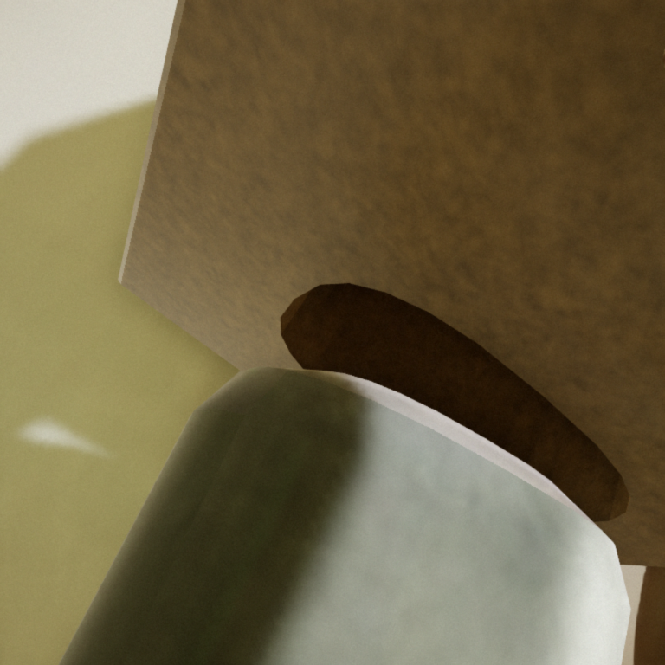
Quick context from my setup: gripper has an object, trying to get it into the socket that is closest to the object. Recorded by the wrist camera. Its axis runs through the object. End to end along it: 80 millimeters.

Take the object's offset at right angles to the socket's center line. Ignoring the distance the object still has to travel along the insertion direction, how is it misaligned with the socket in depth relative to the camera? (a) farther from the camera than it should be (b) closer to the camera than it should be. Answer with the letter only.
b
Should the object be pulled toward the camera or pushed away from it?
pushed
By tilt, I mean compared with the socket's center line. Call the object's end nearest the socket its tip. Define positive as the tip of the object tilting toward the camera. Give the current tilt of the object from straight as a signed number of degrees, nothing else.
9
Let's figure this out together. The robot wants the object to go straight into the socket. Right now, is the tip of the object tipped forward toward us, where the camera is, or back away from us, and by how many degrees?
Forward toward us, 9 degrees.
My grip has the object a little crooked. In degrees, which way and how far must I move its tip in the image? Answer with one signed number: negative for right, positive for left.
-5°
